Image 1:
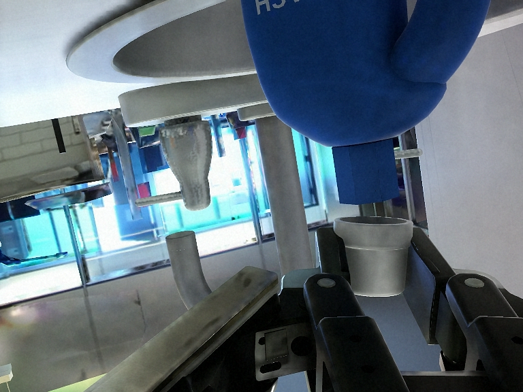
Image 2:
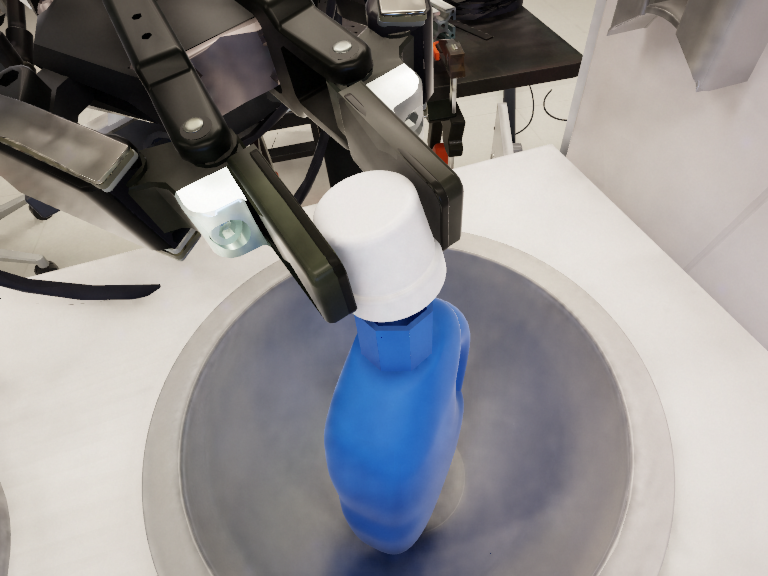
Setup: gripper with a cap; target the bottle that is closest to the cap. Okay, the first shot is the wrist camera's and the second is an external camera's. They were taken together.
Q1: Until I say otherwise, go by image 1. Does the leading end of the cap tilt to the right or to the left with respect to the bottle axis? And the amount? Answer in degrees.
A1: Right, 9 degrees
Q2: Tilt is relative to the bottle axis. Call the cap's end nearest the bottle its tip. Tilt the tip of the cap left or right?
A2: Left
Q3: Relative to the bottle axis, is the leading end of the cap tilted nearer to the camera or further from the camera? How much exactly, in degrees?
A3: Further, 7 degrees
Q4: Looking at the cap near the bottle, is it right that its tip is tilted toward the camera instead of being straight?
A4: No
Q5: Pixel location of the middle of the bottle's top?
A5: (369, 197)
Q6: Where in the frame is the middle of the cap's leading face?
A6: (372, 220)
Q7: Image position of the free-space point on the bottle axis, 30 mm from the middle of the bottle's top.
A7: (381, 284)
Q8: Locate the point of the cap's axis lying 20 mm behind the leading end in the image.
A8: (371, 280)
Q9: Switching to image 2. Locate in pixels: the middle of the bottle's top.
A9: (393, 298)
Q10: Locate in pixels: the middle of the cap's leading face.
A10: (391, 277)
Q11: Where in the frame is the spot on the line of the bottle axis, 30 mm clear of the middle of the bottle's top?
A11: (386, 200)
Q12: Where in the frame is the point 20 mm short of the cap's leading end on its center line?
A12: (366, 214)
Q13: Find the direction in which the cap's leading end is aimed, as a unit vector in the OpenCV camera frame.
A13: [0.26, 0.62, 0.74]
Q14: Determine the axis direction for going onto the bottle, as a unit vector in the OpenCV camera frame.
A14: [0.06, 0.65, 0.75]
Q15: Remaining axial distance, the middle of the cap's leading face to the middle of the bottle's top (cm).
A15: 0.8 cm
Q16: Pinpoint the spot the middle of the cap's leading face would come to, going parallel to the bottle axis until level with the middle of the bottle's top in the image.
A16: (393, 298)
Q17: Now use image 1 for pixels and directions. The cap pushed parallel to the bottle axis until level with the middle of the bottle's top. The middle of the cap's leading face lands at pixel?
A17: (369, 197)
